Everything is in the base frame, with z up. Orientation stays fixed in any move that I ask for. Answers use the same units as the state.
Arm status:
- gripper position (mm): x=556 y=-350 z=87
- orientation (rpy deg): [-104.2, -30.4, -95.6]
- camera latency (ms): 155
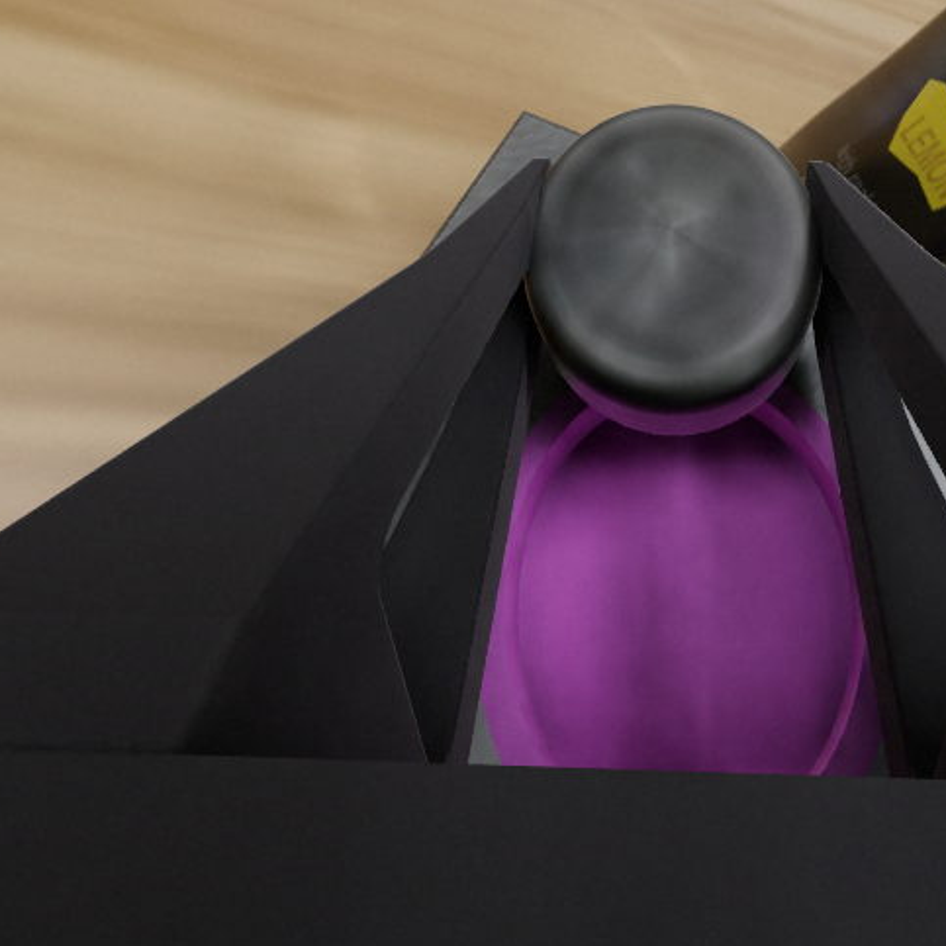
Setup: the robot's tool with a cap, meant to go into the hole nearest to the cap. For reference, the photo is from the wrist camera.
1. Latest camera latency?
155 ms
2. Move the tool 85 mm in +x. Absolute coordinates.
x=641 y=-350 z=87
